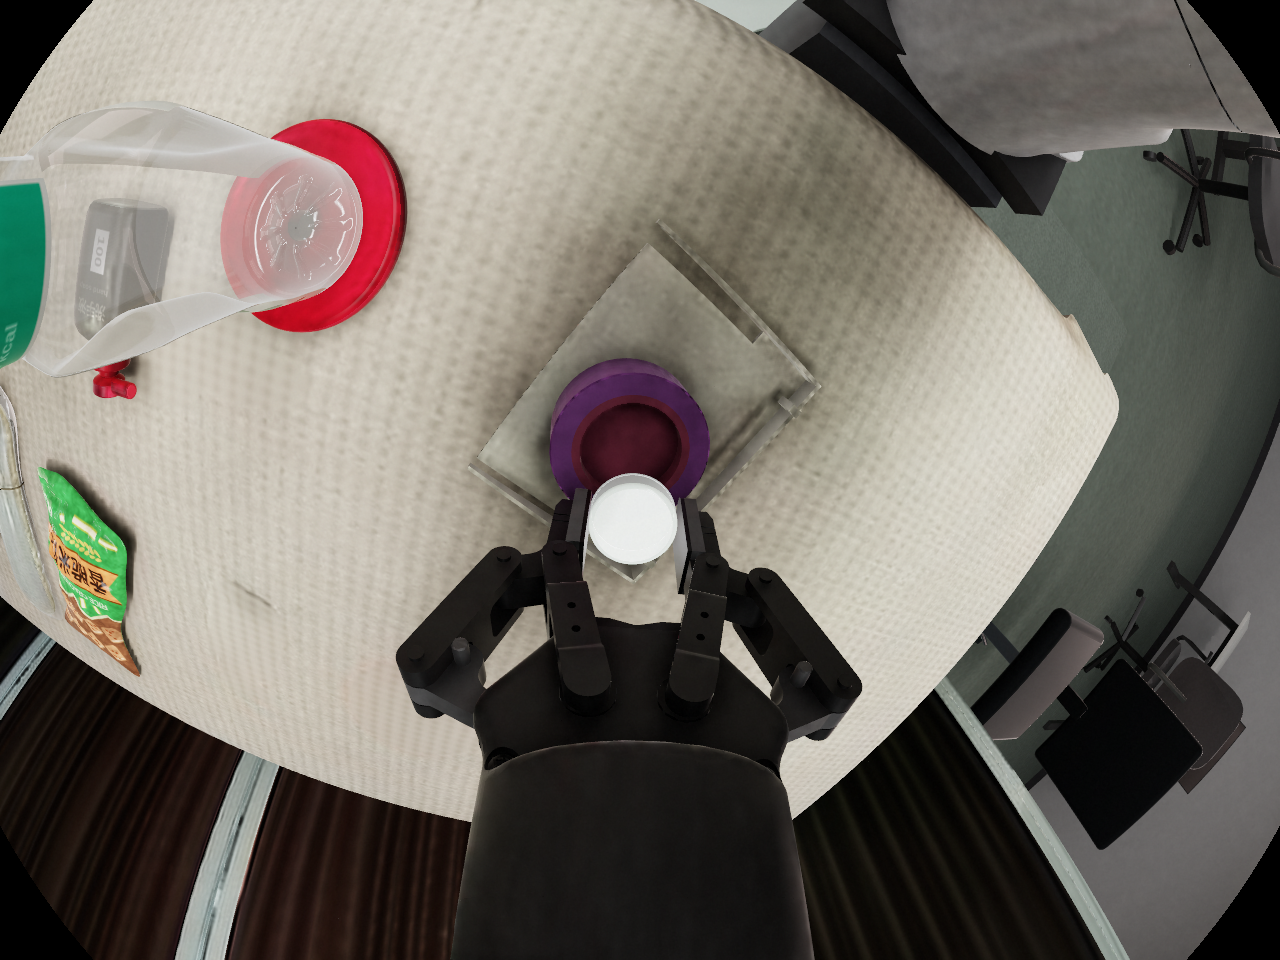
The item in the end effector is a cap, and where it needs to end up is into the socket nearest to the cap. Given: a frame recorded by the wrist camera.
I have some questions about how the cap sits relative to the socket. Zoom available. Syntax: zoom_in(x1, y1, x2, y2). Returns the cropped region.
zoom_in(470, 400, 750, 680)
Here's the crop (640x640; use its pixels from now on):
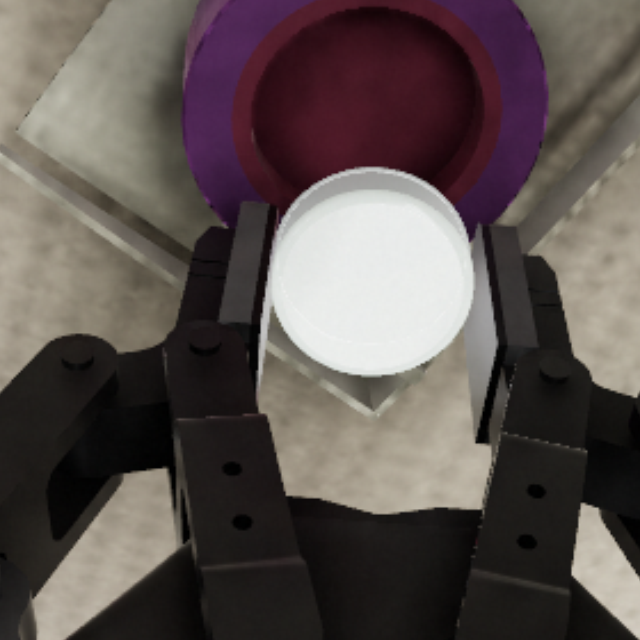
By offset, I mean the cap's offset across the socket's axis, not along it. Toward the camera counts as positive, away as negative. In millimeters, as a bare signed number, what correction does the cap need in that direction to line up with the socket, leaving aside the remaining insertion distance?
26.2
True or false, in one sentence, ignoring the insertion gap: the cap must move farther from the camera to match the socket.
False, it must not move farther from the camera.
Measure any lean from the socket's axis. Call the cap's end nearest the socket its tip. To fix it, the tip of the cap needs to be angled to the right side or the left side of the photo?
It needs to be angled to the left side.
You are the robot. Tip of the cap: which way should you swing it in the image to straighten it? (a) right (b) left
b
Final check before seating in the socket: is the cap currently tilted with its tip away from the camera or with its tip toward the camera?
It is tilted with its tip 8.6° away from the camera.
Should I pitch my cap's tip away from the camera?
No.
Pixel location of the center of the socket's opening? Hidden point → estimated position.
[368, 119]
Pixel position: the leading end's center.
[371, 260]
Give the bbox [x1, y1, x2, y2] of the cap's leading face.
[273, 167, 469, 347]
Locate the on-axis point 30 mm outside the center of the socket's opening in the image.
[392, 193]
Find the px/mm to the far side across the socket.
5.0
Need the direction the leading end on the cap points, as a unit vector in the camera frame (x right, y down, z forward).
[-0.02, -0.33, 0.94]
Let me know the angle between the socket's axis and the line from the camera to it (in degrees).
24.4 deg
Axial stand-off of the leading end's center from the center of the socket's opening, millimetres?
4.5 mm
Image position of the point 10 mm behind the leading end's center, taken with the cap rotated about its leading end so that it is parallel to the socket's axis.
[378, 287]
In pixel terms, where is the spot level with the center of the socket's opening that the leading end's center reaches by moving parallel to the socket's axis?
[368, 248]
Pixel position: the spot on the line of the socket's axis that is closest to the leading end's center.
[371, 129]
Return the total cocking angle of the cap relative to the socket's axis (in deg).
9.9 deg
